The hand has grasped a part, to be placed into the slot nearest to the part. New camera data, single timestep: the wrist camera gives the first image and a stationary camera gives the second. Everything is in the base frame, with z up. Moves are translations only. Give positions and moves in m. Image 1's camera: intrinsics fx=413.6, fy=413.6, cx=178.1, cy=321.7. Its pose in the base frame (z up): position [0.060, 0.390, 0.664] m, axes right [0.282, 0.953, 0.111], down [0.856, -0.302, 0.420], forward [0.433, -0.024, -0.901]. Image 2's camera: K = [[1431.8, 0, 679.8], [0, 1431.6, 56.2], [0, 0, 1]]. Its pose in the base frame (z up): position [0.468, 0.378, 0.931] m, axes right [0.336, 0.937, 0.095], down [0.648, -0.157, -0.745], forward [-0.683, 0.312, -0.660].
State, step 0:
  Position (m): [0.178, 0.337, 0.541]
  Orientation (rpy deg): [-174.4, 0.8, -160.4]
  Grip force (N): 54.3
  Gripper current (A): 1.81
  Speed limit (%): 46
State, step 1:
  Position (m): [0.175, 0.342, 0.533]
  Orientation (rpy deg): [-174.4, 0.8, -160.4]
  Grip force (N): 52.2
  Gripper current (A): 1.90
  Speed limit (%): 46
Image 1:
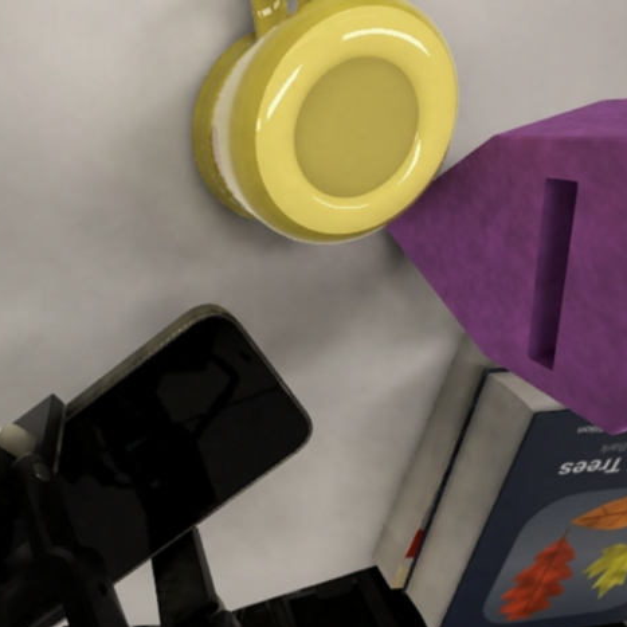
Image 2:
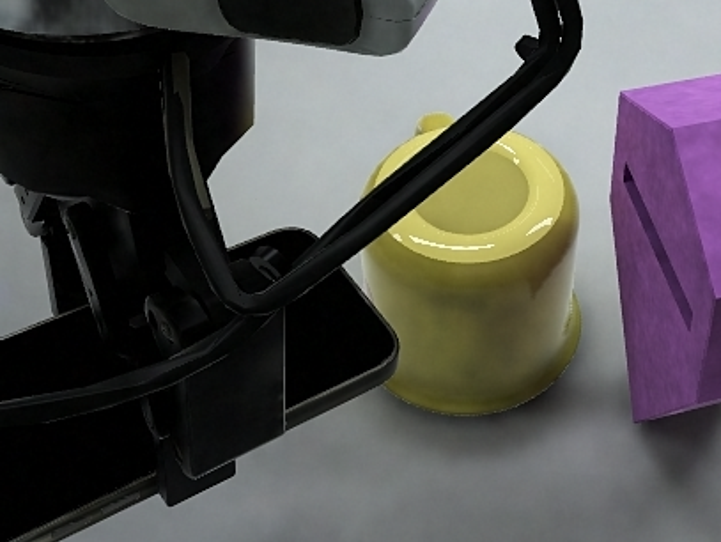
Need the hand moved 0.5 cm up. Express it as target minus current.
[0.000, 0.000, 0.005]

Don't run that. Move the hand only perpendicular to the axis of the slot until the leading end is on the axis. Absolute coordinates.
[0.178, 0.342, 0.529]

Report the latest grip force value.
52.2 N
